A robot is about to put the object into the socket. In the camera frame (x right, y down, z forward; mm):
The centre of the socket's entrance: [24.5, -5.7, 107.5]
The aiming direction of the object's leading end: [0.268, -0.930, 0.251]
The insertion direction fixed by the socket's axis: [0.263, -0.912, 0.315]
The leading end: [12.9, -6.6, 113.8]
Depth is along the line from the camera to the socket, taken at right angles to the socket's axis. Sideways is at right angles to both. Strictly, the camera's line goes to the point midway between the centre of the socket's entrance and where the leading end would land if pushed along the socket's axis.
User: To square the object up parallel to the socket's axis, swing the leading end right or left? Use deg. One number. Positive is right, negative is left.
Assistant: -1
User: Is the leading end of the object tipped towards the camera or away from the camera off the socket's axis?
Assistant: towards
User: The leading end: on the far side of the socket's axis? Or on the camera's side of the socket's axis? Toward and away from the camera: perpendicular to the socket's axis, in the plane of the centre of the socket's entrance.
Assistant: far side
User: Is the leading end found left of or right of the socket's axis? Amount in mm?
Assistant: 12.2 mm left
